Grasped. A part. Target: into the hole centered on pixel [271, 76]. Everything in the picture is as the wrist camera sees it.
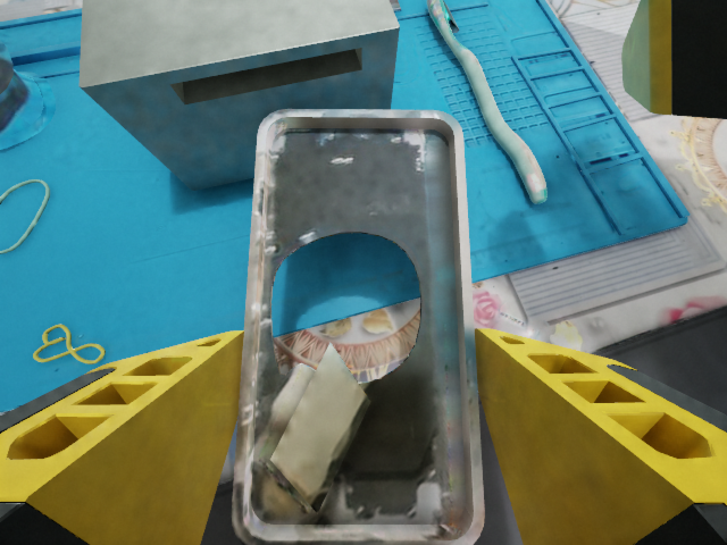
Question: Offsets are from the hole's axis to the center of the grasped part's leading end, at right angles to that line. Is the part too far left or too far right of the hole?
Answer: right
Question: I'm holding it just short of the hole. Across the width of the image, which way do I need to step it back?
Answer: To the left.
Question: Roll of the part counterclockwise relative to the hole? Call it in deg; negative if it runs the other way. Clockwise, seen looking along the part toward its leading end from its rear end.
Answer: 0.4
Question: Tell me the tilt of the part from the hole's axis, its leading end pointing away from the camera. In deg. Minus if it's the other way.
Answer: -6.6
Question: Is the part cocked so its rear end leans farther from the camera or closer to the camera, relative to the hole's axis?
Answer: farther
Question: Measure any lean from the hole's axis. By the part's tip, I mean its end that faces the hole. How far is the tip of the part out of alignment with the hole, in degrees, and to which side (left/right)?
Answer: 15.1 degrees, right
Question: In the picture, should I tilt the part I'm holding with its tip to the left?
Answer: Yes
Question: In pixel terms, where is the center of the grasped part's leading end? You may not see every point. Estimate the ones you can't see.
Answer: [360, 116]
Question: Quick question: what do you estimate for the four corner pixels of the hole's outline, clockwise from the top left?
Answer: [169, 84], [361, 47], [361, 69], [184, 104]
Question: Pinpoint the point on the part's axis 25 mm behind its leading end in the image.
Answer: [360, 174]
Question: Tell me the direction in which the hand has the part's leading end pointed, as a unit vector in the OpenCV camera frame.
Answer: [0.00, -0.99, 0.15]
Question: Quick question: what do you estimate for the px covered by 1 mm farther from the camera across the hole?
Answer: 2.4
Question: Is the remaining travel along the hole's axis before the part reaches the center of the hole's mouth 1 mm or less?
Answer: no
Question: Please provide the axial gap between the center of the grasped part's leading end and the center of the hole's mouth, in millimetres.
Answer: 32.3
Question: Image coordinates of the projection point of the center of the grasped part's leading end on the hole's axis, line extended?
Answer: [284, 135]
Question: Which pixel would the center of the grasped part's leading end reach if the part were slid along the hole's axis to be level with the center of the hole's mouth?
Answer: [342, 59]
